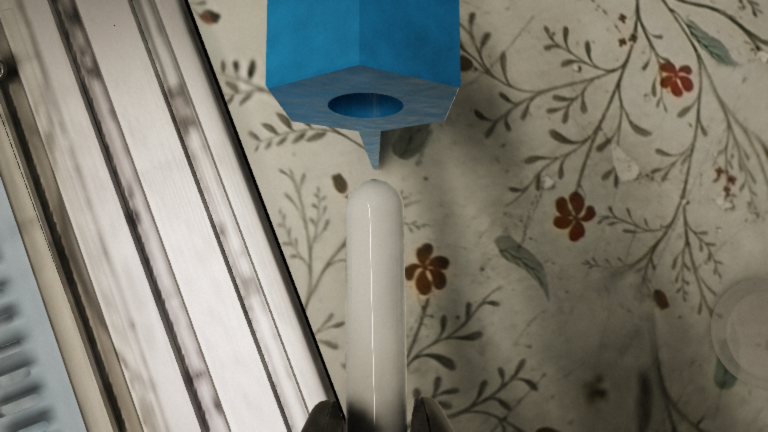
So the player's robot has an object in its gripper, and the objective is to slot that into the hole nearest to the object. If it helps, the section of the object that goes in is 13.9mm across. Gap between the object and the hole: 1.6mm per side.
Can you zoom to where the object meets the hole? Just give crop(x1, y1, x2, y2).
crop(210, 62, 580, 432)
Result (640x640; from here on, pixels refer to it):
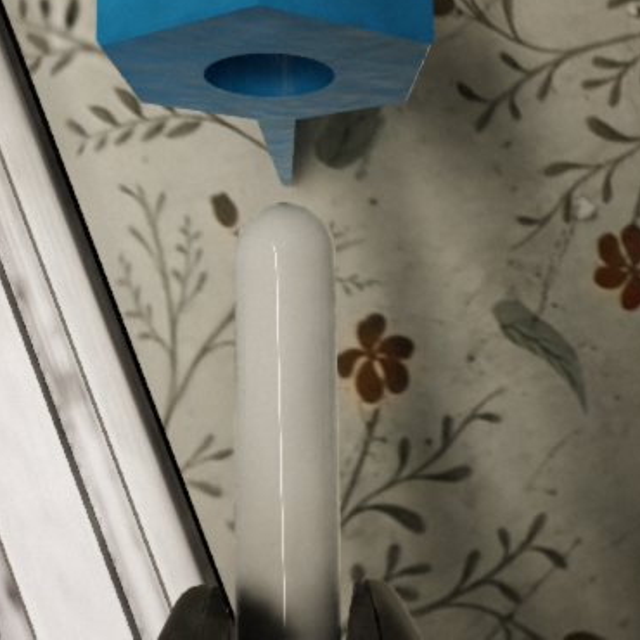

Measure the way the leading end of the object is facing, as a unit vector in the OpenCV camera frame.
[-0.01, -1.00, -0.05]

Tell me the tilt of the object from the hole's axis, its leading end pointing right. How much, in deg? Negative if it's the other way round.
0

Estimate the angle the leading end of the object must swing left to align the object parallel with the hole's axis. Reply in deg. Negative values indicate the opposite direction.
0

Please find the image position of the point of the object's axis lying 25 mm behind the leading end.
x=285, y=390

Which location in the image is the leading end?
x=284, y=202

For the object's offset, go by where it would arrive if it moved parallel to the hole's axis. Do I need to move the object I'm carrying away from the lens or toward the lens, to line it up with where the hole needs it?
I need to move it toward the lens.

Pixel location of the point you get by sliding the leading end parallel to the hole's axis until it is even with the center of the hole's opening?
x=284, y=81

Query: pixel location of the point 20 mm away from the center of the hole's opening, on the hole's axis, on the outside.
x=269, y=228

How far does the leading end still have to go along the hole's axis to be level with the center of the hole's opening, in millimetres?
16 mm

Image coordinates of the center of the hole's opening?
x=269, y=76

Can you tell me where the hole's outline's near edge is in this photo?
x=268, y=53

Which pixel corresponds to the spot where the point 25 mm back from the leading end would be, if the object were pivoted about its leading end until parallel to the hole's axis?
x=284, y=394

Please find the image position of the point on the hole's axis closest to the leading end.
x=269, y=200

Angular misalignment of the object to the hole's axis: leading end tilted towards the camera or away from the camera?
towards

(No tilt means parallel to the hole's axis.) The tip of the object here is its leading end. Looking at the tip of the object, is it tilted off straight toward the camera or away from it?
Toward
